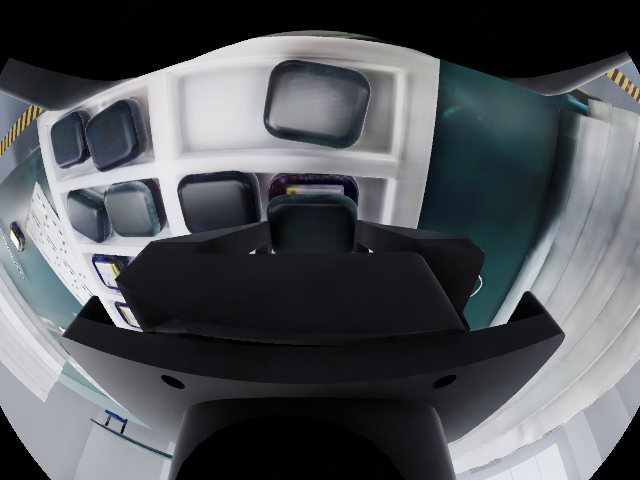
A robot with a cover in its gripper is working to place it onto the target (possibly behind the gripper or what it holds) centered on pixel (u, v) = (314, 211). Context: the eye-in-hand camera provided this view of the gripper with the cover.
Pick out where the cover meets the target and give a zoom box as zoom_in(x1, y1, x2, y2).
zoom_in(240, 170, 370, 300)
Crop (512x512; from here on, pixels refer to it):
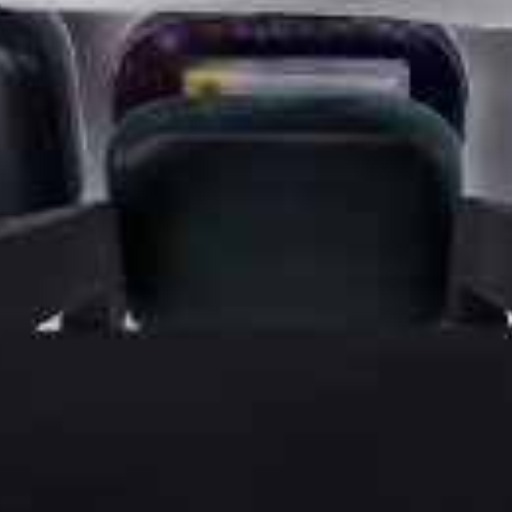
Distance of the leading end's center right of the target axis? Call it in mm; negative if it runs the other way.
-0.4
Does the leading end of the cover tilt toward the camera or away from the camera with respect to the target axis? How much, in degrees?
Toward, 1 deg
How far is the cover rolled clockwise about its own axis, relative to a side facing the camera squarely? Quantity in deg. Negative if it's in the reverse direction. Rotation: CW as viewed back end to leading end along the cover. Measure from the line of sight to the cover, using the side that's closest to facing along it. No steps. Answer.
-9
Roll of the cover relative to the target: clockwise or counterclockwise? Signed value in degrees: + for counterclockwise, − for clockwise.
+2
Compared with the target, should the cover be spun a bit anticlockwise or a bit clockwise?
clockwise
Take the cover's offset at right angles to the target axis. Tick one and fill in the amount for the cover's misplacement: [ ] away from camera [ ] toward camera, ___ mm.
Away from camera, 8.5 mm
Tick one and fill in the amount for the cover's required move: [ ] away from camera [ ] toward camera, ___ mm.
Toward camera, 8.5 mm
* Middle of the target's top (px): (293, 164)
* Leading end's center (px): (284, 231)
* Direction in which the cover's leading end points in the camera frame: [0.04, -0.52, 0.85]
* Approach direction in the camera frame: [0.02, -0.51, 0.86]
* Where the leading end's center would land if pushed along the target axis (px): (285, 221)
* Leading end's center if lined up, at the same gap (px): (292, 173)
